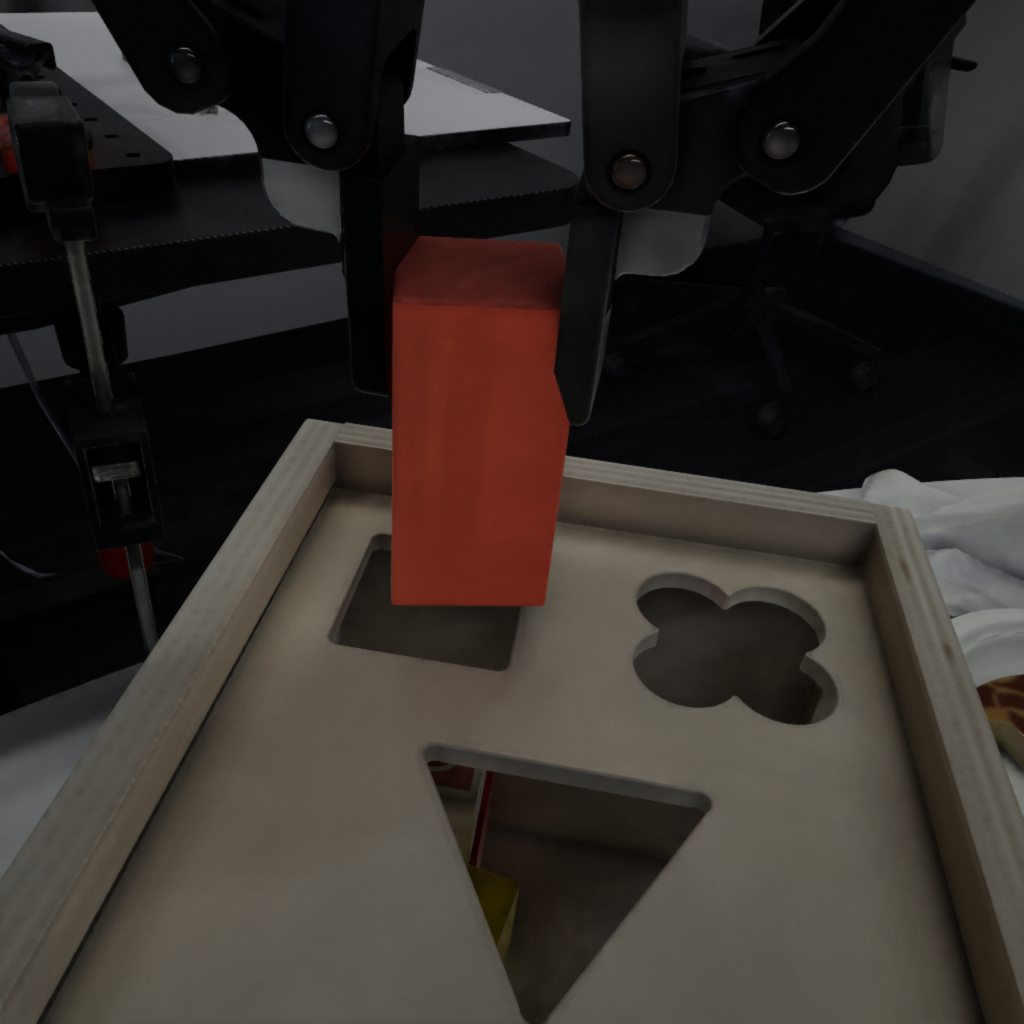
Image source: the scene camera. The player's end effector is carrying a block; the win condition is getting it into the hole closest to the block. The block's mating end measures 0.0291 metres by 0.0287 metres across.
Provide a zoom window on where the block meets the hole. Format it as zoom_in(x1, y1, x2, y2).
zoom_in(170, 210, 760, 800)
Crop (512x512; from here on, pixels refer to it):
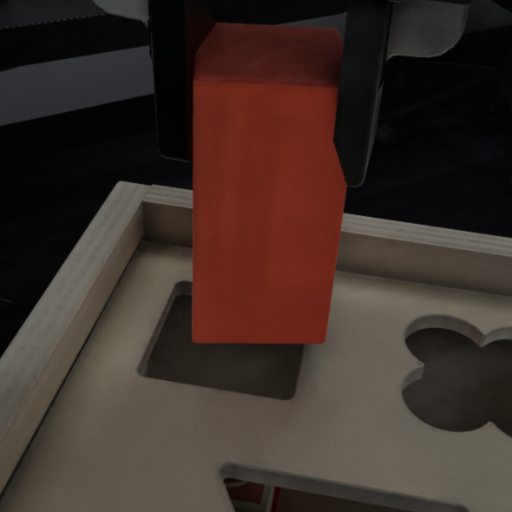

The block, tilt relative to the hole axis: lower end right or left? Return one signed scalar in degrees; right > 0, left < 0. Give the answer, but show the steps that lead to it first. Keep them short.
Lower end at (256, 303)
50 mm back along its center line: (268, 100)
If it were straight, that would be at (272, 101)
The difference has a component of 4.1 px left
At about 5.2 px/mm, that's 4.1 / 5.2 = 0.8 mm
Its upper end leans asin(0.8 / 50) = 1° that way, so its lower end points right
Answer: 1

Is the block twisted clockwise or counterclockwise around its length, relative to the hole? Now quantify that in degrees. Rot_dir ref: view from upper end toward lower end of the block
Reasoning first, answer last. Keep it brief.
Across its lower end, its midline runs from (193, 303) to (318, 303)
Matched to the hole, that would run from (195, 294) to (318, 312)
So it's rolled about 13° counterclockwise
Answer: 13° counterclockwise

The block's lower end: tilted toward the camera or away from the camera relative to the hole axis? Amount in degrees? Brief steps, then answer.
If it were straight, the block would be seen about 51° from end-on
It's seen about 51° from end-on
Its upper end leans 51 - 51 = 0°
Answer: 0°

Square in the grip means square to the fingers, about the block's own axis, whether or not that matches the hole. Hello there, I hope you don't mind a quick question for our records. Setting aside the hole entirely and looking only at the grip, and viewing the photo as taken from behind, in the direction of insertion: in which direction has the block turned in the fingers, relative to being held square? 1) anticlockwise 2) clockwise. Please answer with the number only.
1

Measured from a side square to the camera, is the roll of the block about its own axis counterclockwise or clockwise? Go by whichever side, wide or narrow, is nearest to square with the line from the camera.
Counterclockwise

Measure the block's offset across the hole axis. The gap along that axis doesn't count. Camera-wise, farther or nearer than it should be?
Farther

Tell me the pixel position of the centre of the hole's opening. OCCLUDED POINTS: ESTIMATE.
(230, 335)

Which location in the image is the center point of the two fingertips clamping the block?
(267, 146)

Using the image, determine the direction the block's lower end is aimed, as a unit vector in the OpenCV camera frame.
[-0.07, 0.81, 0.58]

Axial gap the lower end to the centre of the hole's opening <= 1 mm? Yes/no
No

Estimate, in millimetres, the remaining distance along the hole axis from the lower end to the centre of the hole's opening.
8.7 mm

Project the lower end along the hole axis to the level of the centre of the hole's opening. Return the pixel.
(254, 332)
